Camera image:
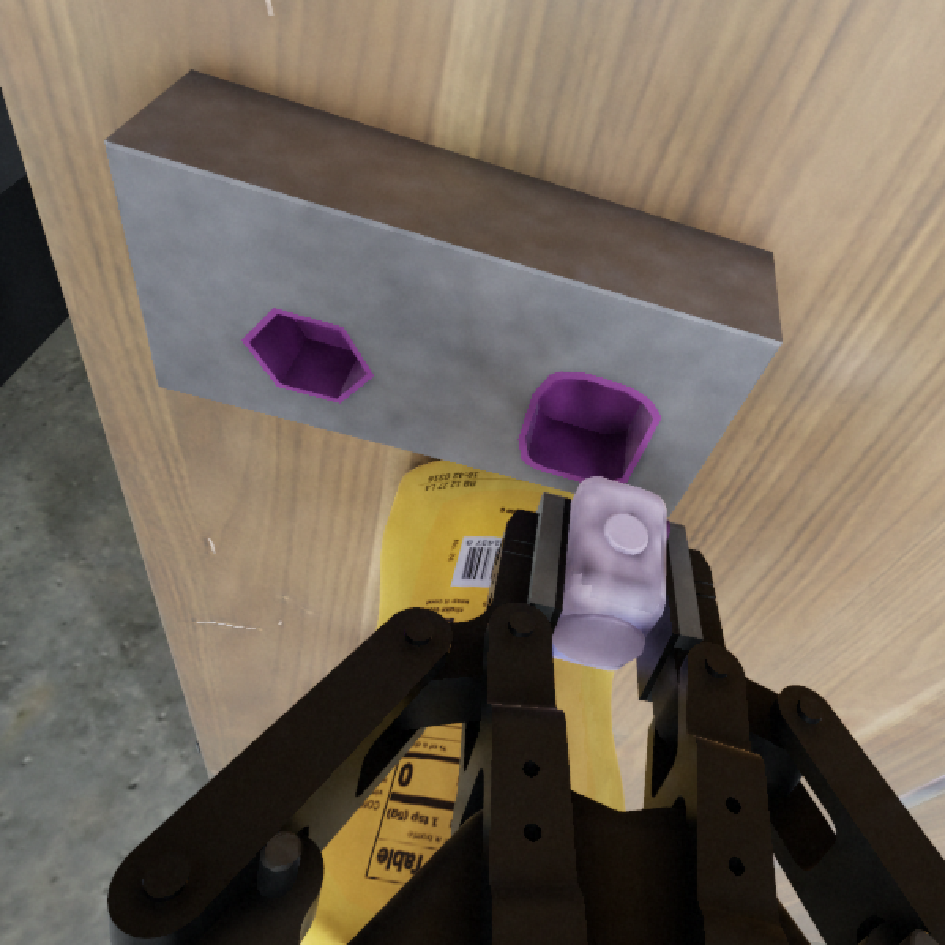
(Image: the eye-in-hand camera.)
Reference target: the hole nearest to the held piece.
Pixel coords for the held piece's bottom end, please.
[608, 515]
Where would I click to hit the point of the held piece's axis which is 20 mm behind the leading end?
[602, 585]
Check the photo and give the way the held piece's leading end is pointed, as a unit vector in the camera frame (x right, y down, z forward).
[0.07, -0.66, 0.75]
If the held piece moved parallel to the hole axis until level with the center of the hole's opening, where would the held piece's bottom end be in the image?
[616, 441]
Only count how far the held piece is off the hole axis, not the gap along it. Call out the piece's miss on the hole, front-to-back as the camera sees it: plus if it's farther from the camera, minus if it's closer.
+1.9 mm
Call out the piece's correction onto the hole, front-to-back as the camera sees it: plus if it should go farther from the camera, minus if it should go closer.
-1.9 mm
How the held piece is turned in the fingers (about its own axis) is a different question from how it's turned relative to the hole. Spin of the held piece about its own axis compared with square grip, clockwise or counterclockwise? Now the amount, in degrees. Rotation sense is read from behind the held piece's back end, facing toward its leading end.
0.9° clockwise
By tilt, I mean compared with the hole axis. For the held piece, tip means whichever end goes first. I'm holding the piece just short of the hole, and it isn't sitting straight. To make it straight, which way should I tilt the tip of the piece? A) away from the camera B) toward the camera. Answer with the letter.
B
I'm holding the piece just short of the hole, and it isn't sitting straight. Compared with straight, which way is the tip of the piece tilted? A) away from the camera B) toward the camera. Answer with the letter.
A
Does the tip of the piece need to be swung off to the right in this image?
Yes.
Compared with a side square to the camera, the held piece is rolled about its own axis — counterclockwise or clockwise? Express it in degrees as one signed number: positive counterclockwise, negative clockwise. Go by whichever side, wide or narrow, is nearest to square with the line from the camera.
-15.0
